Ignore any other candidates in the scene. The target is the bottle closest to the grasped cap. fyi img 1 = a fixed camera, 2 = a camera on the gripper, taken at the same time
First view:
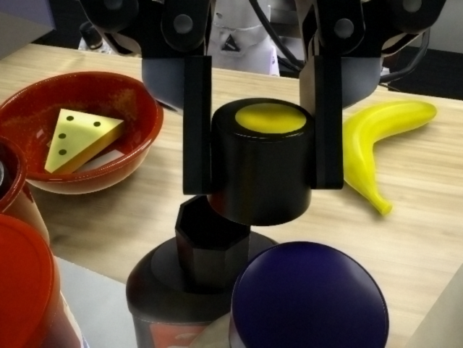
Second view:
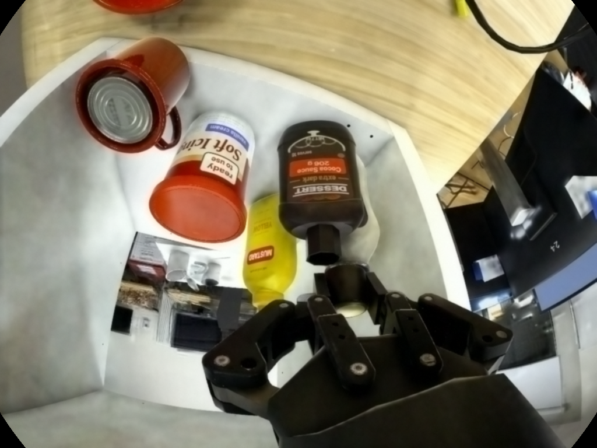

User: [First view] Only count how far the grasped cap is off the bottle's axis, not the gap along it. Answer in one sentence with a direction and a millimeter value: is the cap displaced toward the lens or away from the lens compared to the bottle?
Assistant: It is displaced 0.7 mm toward the lens.

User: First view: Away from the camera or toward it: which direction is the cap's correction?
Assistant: Away from the camera.

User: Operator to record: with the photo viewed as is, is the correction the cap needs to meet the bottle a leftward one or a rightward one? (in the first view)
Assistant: Leftward

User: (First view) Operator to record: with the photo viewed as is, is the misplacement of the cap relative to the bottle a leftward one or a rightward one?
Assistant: Rightward

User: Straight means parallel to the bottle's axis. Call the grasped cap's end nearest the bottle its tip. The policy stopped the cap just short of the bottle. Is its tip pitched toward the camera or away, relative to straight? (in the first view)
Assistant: Its tip is pitched toward the camera.

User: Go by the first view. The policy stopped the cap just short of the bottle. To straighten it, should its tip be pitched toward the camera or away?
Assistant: Its tip should be pitched away from the camera.

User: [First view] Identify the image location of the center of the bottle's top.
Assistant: [214, 219]

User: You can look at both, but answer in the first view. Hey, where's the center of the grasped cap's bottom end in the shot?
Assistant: [258, 194]

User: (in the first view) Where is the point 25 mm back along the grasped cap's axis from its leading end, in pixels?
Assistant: [262, 119]

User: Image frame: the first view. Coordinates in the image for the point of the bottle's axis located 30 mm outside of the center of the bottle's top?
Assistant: [212, 152]

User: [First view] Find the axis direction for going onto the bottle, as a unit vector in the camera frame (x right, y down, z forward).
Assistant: [-0.02, 0.70, 0.71]

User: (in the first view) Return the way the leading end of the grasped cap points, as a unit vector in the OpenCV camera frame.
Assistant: [-0.01, 0.85, 0.53]

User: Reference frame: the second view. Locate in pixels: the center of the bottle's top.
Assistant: [323, 259]

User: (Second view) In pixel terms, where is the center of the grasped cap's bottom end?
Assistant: [343, 277]

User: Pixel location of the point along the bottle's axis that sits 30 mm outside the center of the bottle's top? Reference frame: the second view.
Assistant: [325, 299]

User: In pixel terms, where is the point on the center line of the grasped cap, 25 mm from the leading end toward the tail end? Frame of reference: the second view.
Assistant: [347, 308]

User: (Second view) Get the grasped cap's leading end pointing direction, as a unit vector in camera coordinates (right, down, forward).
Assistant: [0.00, -0.70, 0.72]

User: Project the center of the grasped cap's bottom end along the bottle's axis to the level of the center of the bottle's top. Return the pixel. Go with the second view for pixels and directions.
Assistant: [342, 259]

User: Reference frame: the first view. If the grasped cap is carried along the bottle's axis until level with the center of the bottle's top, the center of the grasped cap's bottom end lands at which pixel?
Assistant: [256, 222]
